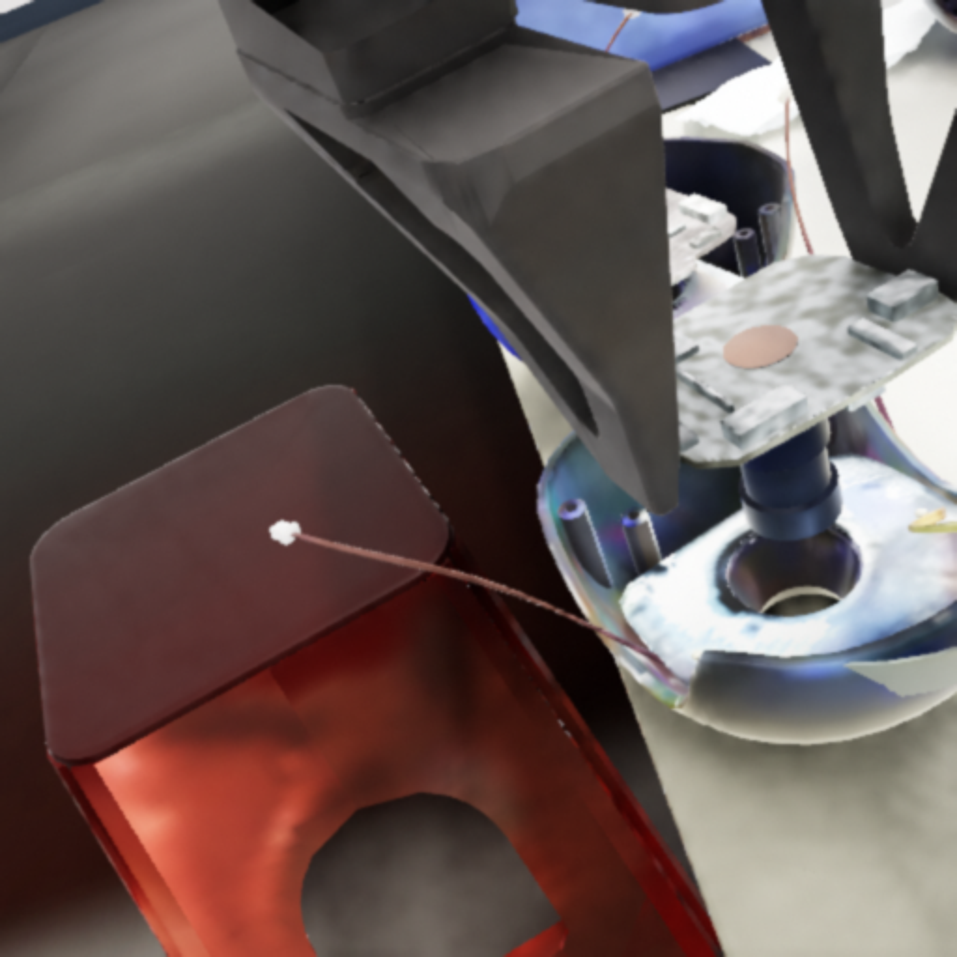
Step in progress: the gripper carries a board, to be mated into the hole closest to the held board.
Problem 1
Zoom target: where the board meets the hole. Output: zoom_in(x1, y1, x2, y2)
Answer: zoom_in(407, 260, 957, 810)
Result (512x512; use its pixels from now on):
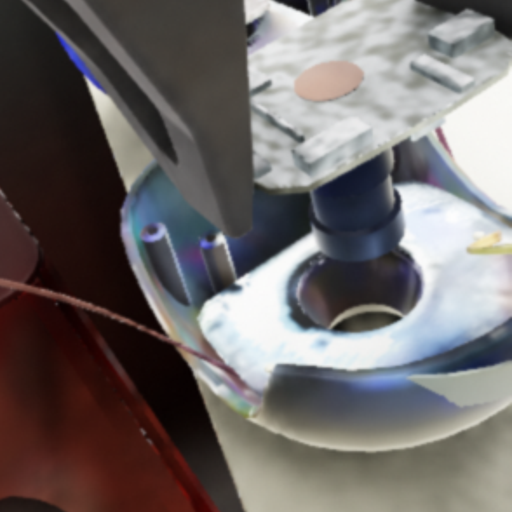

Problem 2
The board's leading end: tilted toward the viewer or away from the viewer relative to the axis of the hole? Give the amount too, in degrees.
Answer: Toward, 1°

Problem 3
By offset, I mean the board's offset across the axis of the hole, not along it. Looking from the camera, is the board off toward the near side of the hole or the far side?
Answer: Near side

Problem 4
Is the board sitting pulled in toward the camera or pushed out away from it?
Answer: Pulled in toward the camera, 3 mm.
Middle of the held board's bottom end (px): (359,232)
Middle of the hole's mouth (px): (359,285)
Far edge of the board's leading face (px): (353,204)
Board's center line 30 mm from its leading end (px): (331,97)
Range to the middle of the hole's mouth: 20.1 cm
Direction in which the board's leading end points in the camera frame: [0.32, 0.75, 0.57]

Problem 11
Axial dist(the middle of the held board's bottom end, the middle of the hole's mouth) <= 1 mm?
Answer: No
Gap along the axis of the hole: 16 mm
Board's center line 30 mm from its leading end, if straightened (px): (333,98)
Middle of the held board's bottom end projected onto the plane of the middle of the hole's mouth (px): (371,294)
